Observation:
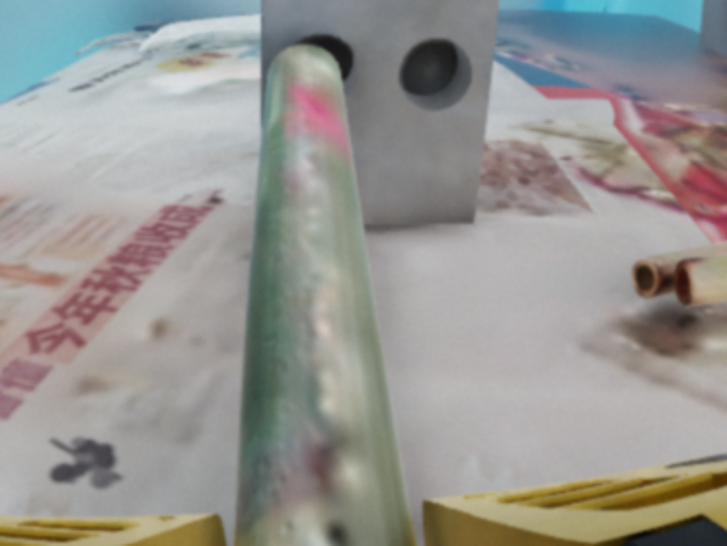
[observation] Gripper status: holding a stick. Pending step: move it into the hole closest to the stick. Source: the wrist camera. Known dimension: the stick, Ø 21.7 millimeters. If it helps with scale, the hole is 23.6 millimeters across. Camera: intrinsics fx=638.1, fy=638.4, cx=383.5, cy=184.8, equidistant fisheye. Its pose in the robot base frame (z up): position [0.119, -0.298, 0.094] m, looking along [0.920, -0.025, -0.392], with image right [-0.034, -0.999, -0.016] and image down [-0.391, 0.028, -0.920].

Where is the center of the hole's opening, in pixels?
(320, 71)
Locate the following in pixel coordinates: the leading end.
(304, 77)
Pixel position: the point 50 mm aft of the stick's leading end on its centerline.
(306, 160)
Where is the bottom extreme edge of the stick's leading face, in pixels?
(305, 110)
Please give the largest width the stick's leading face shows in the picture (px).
73 px
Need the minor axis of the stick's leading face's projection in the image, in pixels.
67 px
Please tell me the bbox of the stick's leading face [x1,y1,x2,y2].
[268, 43, 340, 110]
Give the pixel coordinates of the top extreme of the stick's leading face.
(303, 43)
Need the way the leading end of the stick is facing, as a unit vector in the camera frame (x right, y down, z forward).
[-0.12, -0.53, 0.84]
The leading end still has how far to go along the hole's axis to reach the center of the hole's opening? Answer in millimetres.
Hard to tell when looking along the axis: roughly 0 to 21 mm. A look from the side would settle it.
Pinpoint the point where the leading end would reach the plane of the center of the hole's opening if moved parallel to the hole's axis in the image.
(304, 73)
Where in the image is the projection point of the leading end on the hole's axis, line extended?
(321, 75)
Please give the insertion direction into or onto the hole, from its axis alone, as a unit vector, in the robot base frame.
[0.99, 0.10, 0.00]
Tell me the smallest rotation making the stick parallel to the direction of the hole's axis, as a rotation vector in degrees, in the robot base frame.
[-1, 9, 1]
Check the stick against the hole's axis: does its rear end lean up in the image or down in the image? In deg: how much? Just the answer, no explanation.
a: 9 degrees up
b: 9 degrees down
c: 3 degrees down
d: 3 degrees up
b
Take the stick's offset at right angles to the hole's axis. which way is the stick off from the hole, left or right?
left
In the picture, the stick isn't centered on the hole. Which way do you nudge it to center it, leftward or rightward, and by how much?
Rightward, 5 mm
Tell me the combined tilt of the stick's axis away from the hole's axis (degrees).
9 degrees
